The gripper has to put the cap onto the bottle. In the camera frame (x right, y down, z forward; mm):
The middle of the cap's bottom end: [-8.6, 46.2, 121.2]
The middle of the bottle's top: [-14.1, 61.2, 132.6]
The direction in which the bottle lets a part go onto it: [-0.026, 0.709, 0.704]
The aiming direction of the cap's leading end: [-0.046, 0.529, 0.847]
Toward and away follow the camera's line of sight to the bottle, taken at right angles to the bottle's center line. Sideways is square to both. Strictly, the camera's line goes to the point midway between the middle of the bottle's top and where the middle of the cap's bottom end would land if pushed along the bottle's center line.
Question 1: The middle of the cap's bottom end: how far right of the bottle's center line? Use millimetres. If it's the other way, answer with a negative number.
+5

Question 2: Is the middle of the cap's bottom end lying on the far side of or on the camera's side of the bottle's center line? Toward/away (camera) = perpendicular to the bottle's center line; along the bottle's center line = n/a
Far side

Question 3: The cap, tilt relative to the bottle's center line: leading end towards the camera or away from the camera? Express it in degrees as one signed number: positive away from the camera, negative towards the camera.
+13
